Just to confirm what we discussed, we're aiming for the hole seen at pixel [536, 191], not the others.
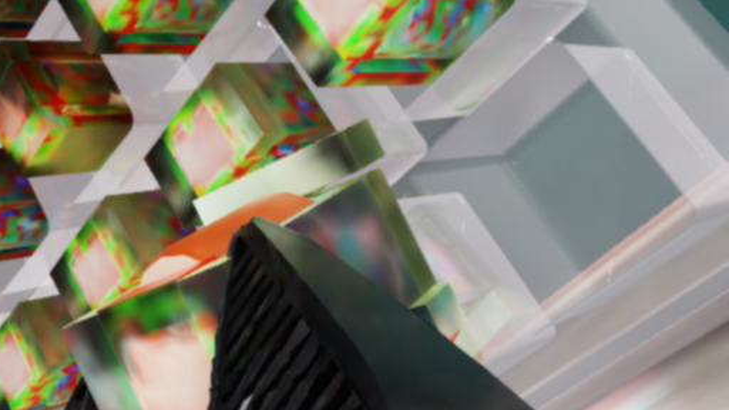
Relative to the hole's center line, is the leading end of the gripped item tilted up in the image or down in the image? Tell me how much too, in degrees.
13° up
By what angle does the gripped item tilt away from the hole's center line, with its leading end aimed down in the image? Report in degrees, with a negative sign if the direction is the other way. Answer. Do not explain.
-13
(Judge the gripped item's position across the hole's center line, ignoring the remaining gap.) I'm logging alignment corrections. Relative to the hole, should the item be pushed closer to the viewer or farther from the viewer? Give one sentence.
It should be pushed closer to the viewer.
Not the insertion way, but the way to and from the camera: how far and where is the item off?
18.0 mm too far from the camera
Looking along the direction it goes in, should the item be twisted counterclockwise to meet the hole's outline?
Yes.
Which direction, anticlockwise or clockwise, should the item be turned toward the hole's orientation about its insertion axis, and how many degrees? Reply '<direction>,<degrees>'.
anticlockwise,17
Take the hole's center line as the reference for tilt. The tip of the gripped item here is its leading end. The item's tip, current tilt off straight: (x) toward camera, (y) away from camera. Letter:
y
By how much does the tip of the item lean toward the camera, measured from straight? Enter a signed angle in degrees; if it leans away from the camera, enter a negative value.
-7°
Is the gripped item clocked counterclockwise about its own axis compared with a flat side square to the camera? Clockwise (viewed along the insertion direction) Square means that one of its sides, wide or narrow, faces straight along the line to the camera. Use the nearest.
no
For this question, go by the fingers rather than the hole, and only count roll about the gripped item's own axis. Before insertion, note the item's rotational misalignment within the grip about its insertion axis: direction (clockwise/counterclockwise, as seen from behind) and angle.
Clockwise, 15°
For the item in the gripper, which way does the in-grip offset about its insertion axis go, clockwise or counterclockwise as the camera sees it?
clockwise
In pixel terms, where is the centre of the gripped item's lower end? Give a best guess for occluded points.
(350, 239)
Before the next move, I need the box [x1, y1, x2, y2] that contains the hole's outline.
[401, 30, 704, 345]
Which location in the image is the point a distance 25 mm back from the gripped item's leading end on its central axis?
(274, 292)
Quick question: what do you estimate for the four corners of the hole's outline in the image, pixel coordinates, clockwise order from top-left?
(401, 167), (551, 30), (704, 220), (521, 345)
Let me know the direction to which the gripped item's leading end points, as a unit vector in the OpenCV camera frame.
[0.58, -0.24, 0.77]
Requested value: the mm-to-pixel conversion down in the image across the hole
5.6
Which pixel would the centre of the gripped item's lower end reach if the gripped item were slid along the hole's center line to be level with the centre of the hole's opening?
(452, 219)
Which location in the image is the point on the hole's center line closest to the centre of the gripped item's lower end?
(437, 208)
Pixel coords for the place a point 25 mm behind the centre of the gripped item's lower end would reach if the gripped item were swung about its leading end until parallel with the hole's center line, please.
(250, 259)
